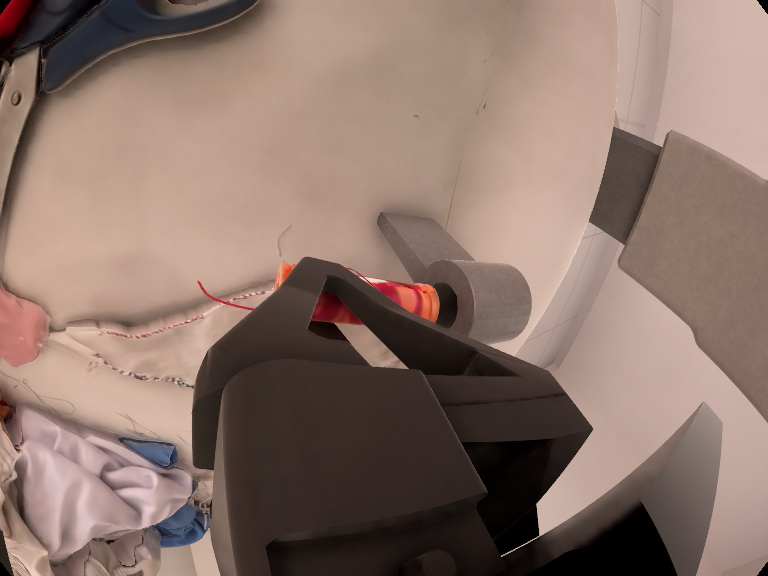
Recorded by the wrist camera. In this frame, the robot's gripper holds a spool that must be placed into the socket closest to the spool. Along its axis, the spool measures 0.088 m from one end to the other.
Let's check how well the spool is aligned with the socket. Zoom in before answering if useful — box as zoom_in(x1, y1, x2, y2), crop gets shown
zoom_in(290, 180, 490, 380)
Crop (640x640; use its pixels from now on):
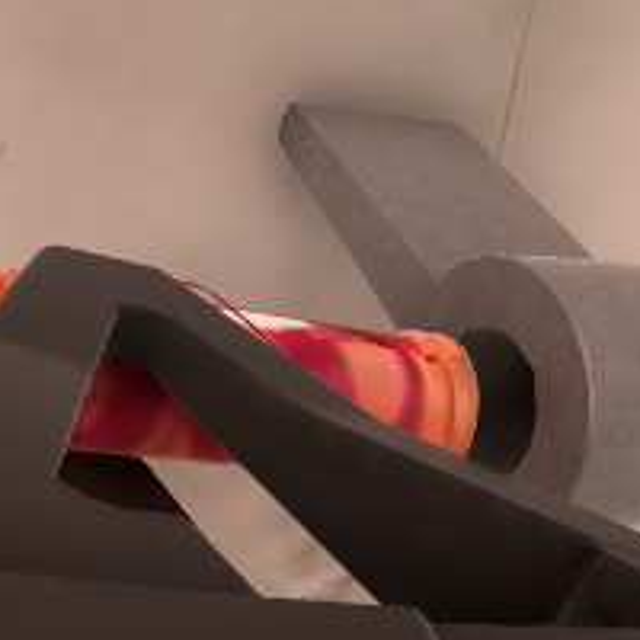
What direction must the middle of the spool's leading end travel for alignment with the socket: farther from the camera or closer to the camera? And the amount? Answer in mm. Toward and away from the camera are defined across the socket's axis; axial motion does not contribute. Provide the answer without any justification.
0.4 mm closer
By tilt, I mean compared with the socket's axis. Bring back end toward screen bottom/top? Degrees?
Toward screen bottom, 8°
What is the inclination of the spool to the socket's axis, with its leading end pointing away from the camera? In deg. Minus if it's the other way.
-3
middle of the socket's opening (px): (484, 403)
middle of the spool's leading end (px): (438, 410)
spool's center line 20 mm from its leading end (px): (297, 393)
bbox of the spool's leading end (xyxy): [398, 336, 483, 485]
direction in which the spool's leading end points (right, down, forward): [0.89, 0.13, 0.44]
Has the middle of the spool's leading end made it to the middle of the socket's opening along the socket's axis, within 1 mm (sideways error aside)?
no
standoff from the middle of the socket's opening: 7.3 mm
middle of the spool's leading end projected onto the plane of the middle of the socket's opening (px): (482, 407)
